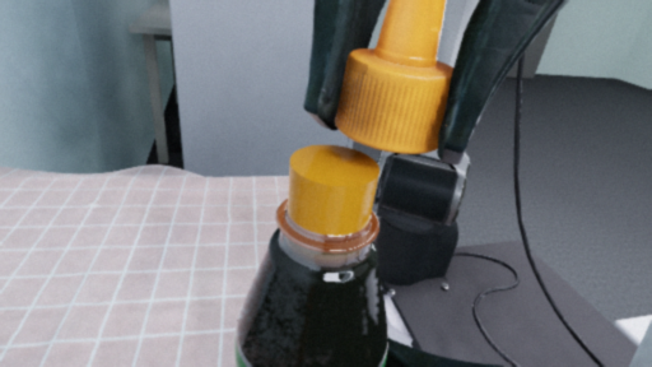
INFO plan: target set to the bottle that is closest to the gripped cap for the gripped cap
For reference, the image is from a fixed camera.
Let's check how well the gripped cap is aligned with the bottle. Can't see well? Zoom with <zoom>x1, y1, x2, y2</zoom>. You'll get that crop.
<zoom>240, 0, 530, 290</zoom>
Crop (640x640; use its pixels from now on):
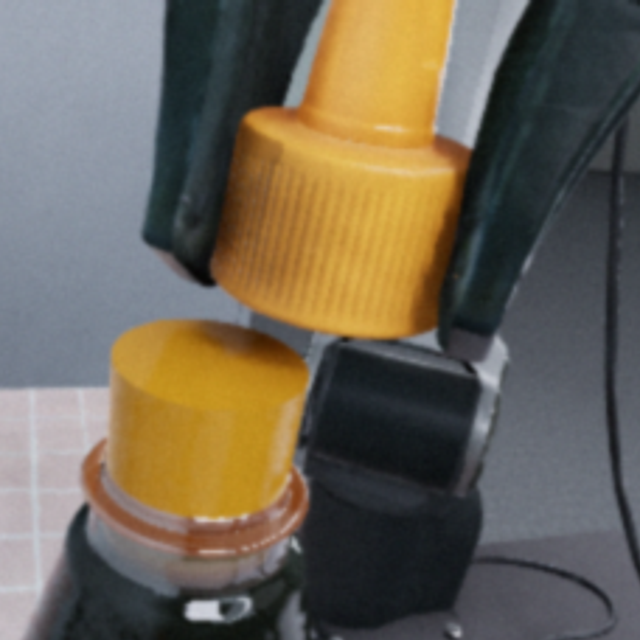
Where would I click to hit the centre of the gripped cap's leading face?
(327, 287)
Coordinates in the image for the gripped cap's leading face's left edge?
(209, 264)
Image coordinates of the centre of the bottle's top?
(210, 359)
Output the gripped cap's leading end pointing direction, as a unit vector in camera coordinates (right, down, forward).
[-0.14, 0.86, 0.49]
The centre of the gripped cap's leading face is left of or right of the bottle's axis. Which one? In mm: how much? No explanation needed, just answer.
Right, 13.3 mm
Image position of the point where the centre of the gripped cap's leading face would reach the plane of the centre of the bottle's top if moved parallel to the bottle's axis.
(316, 342)
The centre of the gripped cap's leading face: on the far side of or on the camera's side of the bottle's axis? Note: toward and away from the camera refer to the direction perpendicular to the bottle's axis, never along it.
Far side
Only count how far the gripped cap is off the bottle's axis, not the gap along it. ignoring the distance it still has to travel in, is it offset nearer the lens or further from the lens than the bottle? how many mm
further from the lens, 10.4 mm
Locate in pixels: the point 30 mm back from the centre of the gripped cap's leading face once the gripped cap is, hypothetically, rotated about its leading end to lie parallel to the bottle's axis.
(377, 43)
